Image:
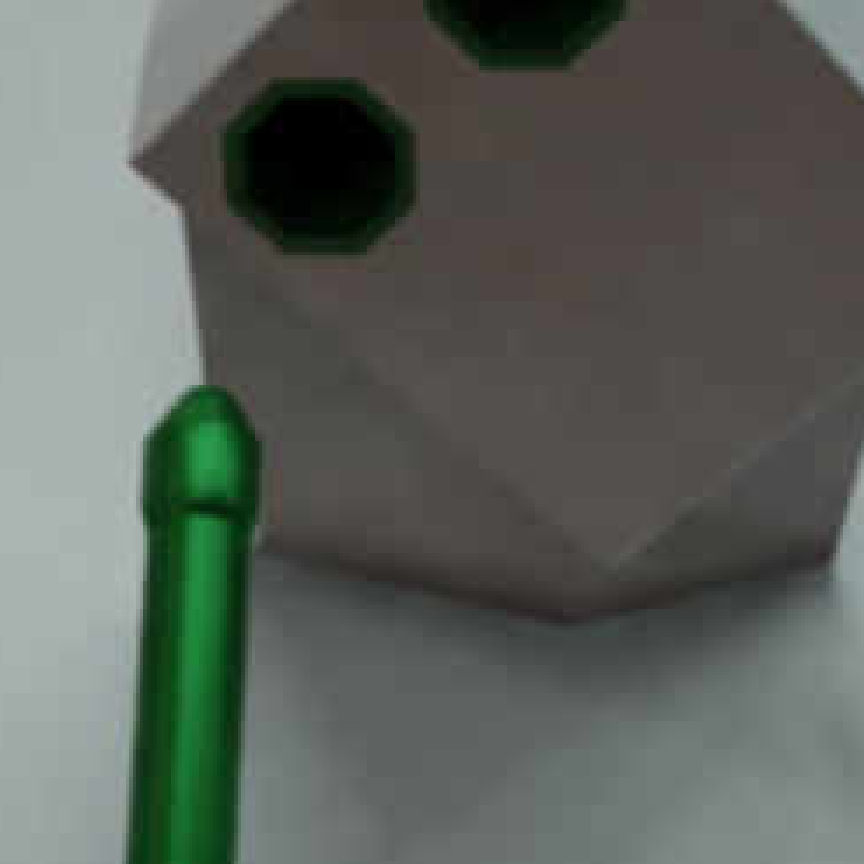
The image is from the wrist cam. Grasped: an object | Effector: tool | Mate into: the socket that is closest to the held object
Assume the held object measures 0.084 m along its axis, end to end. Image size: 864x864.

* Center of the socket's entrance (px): [319, 169]
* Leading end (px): [208, 395]
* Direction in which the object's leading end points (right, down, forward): [-0.01, -0.93, 0.36]
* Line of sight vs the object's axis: 57°
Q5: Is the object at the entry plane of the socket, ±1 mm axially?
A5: No
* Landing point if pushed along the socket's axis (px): [234, 153]
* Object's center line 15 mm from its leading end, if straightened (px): [189, 569]
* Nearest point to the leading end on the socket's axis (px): [307, 412]
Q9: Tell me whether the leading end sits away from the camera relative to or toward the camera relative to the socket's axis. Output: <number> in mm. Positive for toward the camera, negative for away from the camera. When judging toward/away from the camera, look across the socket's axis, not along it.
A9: 0.4
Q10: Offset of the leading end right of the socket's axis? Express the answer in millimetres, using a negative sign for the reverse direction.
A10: -5.3
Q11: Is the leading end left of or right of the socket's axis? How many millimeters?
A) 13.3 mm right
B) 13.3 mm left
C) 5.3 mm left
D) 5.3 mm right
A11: C
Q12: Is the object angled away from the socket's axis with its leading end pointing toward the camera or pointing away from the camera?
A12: Toward
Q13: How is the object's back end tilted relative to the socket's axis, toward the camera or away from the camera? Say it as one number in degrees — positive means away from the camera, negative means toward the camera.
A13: 24
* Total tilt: 24°
